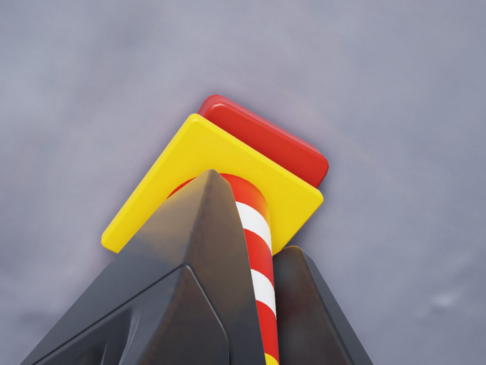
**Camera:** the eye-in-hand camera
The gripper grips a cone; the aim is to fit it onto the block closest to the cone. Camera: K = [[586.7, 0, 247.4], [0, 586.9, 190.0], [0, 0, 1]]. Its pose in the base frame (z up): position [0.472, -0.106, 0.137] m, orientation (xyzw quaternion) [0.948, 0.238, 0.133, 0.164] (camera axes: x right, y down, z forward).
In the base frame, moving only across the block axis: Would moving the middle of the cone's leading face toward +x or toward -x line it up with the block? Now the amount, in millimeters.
3.7 mm +x

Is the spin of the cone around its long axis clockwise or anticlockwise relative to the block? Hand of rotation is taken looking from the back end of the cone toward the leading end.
clockwise

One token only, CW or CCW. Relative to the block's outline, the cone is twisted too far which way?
CW

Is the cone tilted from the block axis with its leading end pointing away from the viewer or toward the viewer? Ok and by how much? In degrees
7 degrees toward

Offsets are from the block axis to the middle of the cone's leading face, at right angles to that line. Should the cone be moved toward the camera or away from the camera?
away from the camera

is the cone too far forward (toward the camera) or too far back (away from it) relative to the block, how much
too far forward, 5.6 mm

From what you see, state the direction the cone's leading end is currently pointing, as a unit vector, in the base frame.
[-0.06, 0.12, -0.99]

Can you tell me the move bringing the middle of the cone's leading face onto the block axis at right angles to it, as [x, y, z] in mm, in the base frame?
[3.7, -4.1, 0.0]

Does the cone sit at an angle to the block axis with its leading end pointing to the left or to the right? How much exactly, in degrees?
2 degrees right

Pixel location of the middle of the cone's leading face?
(212, 214)

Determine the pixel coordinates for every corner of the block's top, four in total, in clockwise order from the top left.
(212, 97), (333, 161), (220, 342), (101, 297)

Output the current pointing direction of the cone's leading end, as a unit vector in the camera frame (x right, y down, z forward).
[-0.17, -0.49, 0.85]

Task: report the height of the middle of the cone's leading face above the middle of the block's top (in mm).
4.6

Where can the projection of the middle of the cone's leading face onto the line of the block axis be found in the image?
(219, 241)

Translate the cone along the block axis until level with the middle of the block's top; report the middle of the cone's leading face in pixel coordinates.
(209, 204)
